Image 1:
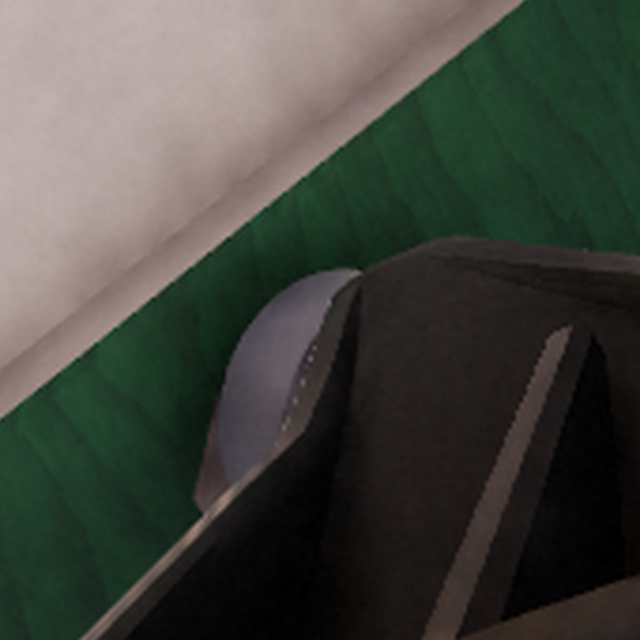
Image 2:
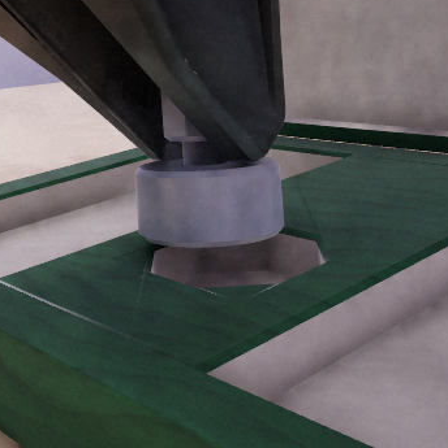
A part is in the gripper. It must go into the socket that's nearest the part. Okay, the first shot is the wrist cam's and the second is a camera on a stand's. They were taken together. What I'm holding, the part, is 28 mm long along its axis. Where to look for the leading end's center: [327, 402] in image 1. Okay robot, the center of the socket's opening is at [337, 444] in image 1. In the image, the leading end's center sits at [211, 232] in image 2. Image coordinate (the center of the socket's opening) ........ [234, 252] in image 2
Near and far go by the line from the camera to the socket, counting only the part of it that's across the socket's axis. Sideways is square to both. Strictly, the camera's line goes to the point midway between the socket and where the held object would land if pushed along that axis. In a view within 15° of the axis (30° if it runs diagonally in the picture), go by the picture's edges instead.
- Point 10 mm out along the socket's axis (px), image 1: [393, 476]
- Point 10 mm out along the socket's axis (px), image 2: [229, 196]
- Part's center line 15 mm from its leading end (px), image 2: [204, 149]
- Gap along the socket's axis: 0.002 m
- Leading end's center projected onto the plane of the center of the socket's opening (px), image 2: [212, 245]
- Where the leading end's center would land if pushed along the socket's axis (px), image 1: [315, 396]
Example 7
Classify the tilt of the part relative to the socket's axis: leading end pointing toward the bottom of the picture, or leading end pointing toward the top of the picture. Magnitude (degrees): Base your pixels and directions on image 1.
Down, 7 degrees
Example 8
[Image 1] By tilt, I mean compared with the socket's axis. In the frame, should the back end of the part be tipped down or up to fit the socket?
down
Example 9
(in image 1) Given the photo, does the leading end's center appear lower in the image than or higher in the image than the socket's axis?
Higher
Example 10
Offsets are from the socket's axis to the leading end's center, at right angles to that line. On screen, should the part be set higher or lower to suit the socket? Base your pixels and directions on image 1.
lower
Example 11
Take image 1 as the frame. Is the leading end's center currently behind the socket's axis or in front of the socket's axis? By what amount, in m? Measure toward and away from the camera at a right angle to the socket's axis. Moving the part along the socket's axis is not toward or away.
In front, 0.005 m
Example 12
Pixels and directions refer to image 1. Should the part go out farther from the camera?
Yes
